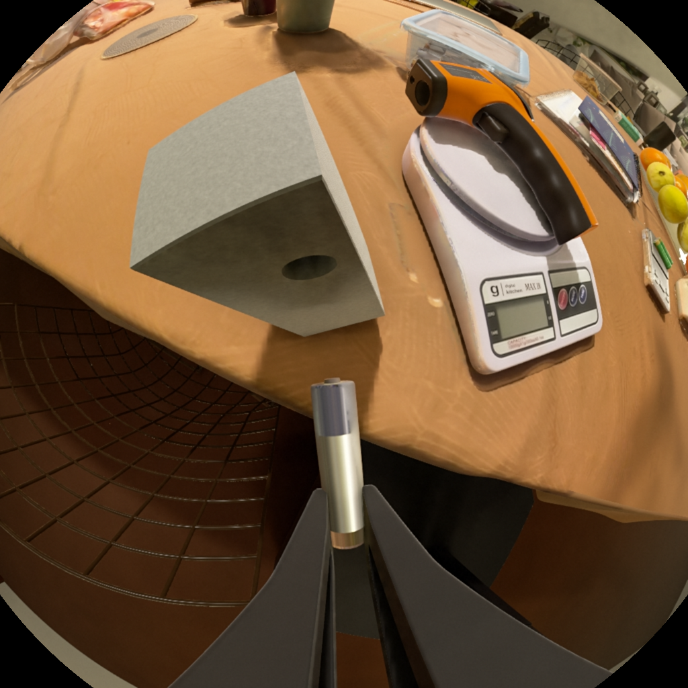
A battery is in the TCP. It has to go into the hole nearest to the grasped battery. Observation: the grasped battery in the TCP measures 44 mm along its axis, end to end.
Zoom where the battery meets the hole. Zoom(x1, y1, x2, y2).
zoom(170, 180, 540, 550)
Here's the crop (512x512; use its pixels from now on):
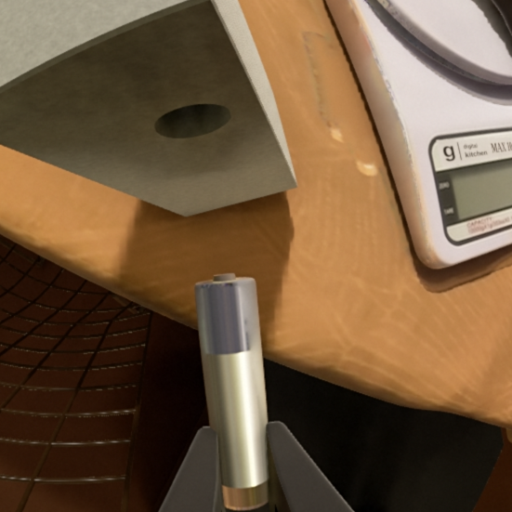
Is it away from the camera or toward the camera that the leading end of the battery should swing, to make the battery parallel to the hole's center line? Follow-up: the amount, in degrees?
6° away
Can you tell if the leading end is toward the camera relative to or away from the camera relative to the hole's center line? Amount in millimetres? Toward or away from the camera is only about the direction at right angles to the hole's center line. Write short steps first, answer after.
Leading end at (223,274), hole at (193,121)
Gap along the axis ≈ 28.1 mm
Pushed straight in, it lands at (193,122)
Its miss has a component of 0.8 px away from the camera
Scale that way ≈ 2.27 px/mm
Offset = 0.8 / 2.27 = 0.4 mm
Answer: 0.4 mm away
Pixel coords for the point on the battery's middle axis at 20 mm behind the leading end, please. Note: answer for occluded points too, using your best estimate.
(234,387)
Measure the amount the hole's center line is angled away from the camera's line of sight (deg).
65
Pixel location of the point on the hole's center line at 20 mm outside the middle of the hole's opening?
(214,227)
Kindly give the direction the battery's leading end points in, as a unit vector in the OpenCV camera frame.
[-0.09, -0.99, 0.06]
